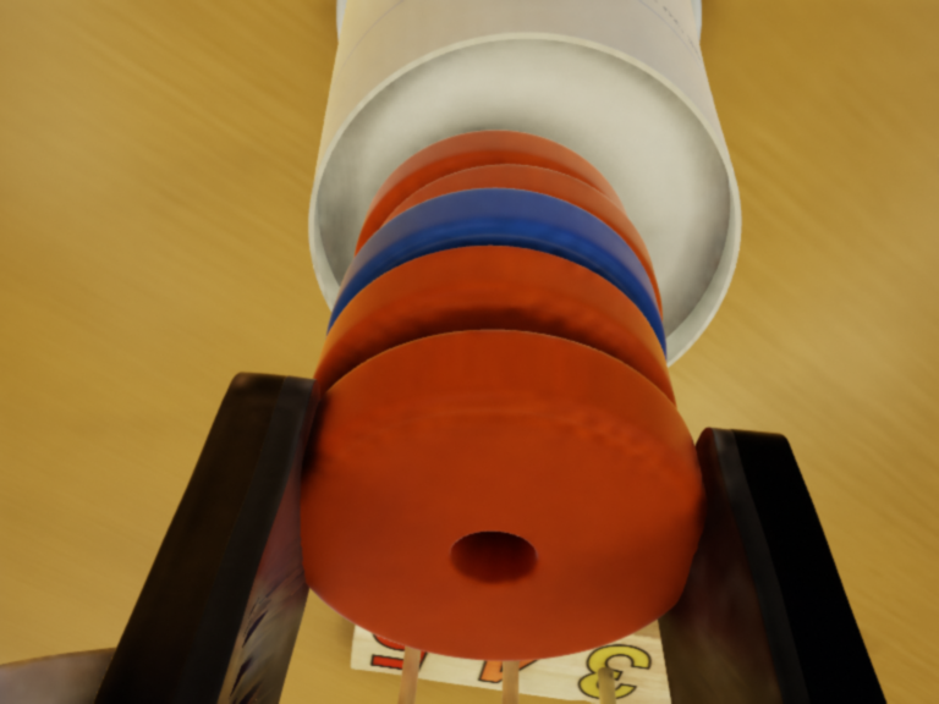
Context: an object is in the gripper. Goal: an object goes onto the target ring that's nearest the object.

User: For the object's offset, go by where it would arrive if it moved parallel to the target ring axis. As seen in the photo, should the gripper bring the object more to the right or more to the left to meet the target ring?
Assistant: It should bring it more to the left.
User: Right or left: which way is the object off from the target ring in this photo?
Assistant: It's off to the right.
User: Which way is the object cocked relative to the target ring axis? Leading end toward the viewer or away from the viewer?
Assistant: toward
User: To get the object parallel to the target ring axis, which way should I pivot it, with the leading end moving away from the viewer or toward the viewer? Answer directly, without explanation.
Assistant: away
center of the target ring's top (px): (489, 453)
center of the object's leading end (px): (495, 472)
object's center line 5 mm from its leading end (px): (494, 514)
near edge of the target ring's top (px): (493, 295)
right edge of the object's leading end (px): (691, 479)
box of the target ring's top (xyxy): [303, 297, 679, 572]
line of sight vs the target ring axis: 43.6 deg
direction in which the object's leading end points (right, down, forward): [0.05, -0.65, 0.76]
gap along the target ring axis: 3 mm
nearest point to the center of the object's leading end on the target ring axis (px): (489, 474)
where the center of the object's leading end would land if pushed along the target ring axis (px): (496, 452)
